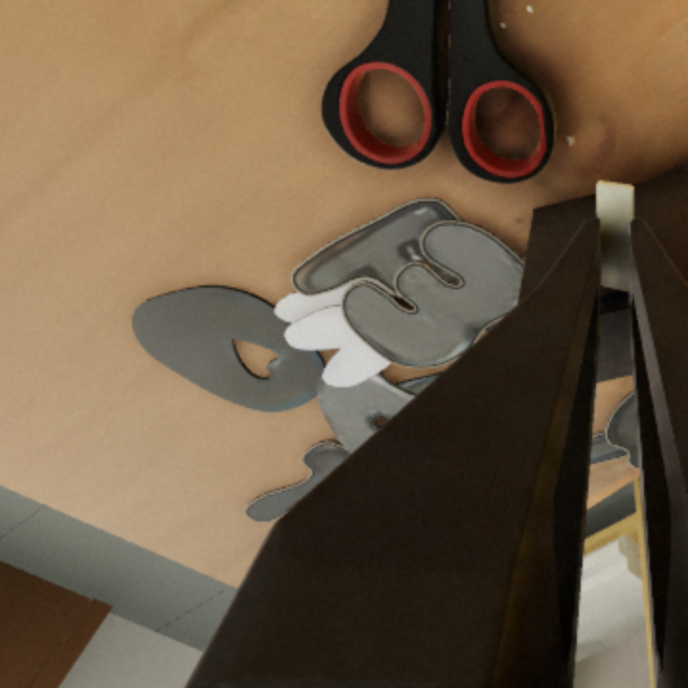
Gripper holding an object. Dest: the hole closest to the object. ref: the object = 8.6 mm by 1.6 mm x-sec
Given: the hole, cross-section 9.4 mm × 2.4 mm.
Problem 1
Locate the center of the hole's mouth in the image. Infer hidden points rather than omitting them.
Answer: [615, 296]
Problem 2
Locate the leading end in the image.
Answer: [615, 287]
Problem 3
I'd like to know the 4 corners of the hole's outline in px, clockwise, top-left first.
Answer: [596, 296], [633, 287], [634, 295], [596, 304]
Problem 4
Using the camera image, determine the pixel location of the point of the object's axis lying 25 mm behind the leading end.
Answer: [614, 202]
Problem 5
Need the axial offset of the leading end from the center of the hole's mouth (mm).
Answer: 2.6 mm
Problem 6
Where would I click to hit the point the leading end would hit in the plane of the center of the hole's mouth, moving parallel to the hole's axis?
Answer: [618, 295]
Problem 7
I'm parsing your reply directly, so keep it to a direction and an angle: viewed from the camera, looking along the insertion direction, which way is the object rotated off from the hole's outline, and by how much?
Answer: clockwise 20°
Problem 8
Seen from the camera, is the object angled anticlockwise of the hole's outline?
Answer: No
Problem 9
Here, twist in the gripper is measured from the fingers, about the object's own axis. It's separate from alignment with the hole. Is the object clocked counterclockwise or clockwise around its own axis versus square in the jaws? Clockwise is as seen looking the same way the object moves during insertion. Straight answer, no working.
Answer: Clockwise
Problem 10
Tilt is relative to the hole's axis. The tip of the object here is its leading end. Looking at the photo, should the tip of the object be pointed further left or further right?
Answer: It should be pointed further right.
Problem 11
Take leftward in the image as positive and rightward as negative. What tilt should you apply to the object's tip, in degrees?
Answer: -13°
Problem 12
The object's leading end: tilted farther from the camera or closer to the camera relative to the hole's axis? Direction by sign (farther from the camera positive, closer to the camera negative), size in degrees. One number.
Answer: +4
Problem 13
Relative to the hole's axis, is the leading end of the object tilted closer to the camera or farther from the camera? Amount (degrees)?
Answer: Farther, 4 deg
